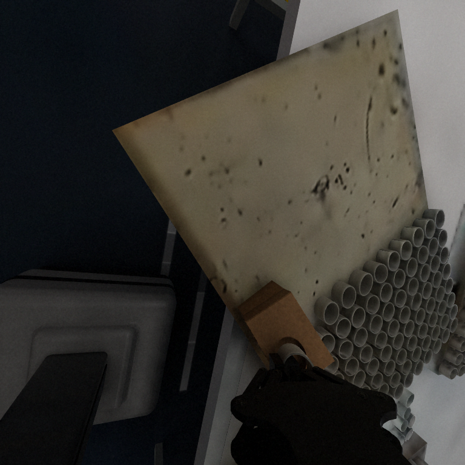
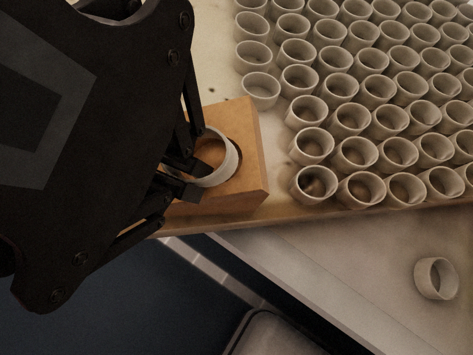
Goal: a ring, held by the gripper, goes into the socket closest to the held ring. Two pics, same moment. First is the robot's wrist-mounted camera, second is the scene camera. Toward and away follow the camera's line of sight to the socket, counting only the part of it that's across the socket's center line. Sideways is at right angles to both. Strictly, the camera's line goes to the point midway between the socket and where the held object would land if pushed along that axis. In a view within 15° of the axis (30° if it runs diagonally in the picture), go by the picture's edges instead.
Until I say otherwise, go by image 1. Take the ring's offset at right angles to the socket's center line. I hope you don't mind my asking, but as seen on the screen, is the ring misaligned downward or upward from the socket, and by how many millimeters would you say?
Downward, 1.6 mm
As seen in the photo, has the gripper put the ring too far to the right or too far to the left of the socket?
It has put it too far to the left.
